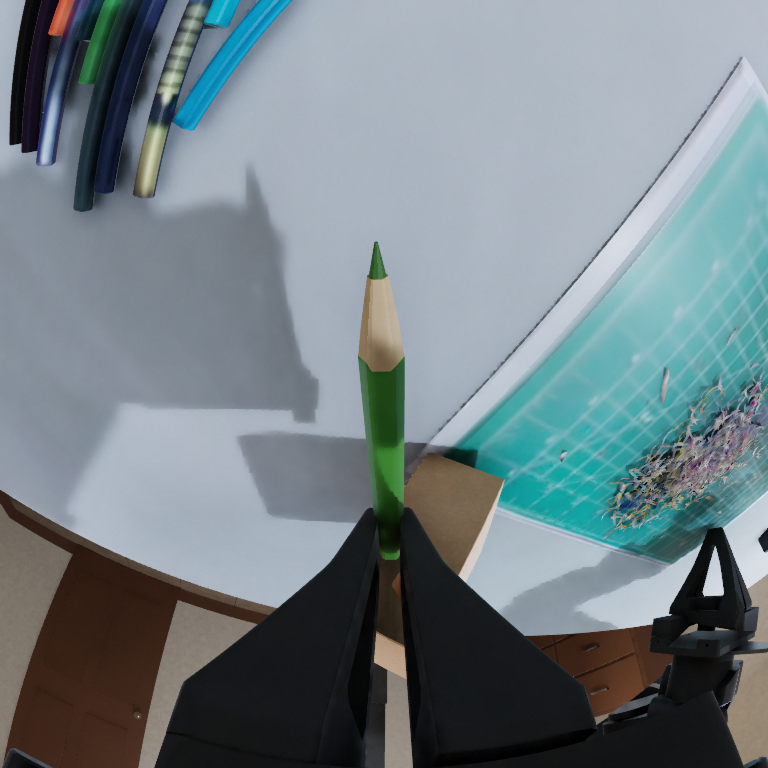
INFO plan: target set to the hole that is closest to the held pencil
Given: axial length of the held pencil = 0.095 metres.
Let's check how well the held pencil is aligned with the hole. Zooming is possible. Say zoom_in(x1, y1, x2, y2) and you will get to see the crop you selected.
zoom_in(290, 450, 440, 600)
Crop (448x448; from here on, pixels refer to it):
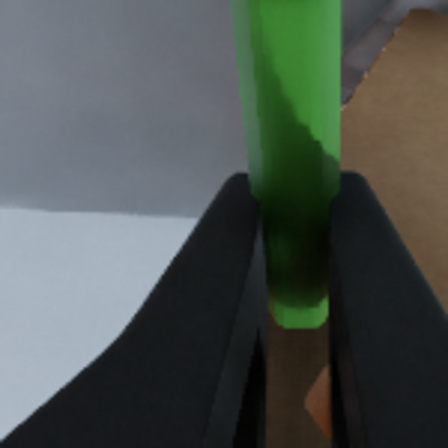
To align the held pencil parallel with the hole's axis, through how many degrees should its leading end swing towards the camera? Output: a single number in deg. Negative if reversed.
+4
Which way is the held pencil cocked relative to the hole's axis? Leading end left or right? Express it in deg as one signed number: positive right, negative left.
0
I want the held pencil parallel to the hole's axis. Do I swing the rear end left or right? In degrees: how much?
0 deg
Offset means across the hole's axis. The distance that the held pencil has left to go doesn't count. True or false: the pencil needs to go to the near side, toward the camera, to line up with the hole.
True
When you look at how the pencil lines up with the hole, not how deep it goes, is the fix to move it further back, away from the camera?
No
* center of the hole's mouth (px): [355, 401]
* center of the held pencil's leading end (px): [300, 299]
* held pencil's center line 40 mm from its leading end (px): [289, 87]
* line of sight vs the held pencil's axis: 25 deg
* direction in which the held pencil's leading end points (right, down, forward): [0.03, 0.76, 0.65]
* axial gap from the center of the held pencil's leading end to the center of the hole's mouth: 9.1 mm
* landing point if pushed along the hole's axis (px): [301, 336]
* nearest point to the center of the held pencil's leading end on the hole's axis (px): [357, 367]
